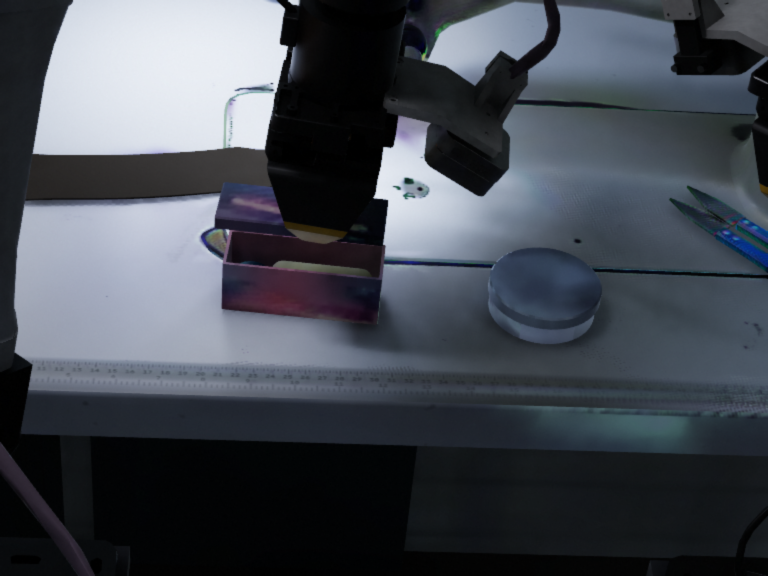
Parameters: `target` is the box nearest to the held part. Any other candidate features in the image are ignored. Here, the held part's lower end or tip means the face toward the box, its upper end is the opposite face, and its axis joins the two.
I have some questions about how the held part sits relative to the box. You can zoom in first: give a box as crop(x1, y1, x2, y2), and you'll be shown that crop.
crop(110, 90, 430, 410)
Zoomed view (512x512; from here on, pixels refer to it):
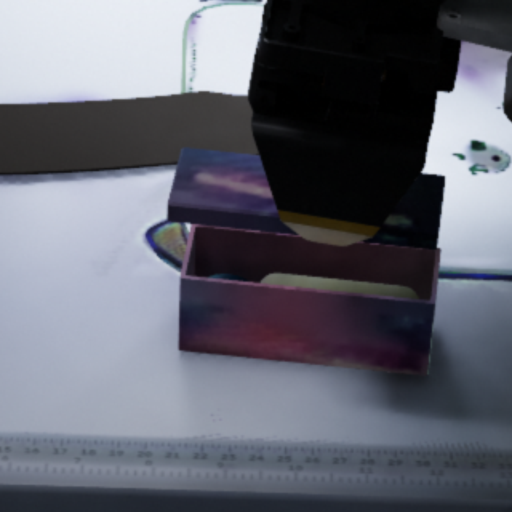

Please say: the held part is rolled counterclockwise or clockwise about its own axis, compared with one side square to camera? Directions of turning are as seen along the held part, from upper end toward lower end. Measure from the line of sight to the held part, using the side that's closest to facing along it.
clockwise

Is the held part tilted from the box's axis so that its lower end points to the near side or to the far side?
near side

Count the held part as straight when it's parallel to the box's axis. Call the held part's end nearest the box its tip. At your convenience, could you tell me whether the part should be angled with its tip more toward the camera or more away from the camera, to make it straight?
Away

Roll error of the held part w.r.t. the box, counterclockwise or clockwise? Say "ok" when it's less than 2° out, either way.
ok
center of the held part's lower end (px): (307, 206)
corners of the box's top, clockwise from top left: (192, 223), (439, 248), (433, 303), (180, 278)
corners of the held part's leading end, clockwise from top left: (181, 163), (444, 191), (436, 250), (166, 221)
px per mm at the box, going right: 2.7
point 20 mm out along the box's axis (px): (314, 220)
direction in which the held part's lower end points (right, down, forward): [-0.08, 0.79, 0.61]
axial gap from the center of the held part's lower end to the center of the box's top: 26.9 mm
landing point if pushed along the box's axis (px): (303, 263)
